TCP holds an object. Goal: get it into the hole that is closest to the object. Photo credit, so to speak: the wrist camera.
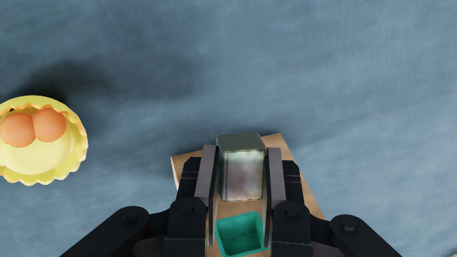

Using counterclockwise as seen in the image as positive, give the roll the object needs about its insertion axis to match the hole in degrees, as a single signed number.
5

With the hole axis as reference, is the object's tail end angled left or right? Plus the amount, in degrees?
Right, 4°

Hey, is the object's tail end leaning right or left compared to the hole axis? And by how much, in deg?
Right, 4°

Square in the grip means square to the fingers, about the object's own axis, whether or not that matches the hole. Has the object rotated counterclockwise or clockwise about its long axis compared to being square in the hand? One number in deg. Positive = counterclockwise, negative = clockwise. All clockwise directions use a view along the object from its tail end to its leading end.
12

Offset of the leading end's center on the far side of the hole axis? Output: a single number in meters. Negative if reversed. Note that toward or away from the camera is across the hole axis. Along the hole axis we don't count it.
0.000

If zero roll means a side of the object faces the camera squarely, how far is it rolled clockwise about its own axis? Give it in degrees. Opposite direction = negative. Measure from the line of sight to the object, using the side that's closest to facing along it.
-12

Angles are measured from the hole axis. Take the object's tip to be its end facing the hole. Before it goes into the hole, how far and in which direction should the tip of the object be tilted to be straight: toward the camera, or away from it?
20° away from the camera

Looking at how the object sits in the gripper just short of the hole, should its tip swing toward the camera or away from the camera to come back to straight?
Its tip should swing 20° away from the camera.
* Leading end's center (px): (239, 191)
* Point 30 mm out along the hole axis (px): (238, 189)
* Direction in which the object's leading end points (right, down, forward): [-0.02, 0.93, 0.36]
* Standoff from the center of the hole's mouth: 0.029 m
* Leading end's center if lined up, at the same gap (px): (238, 192)
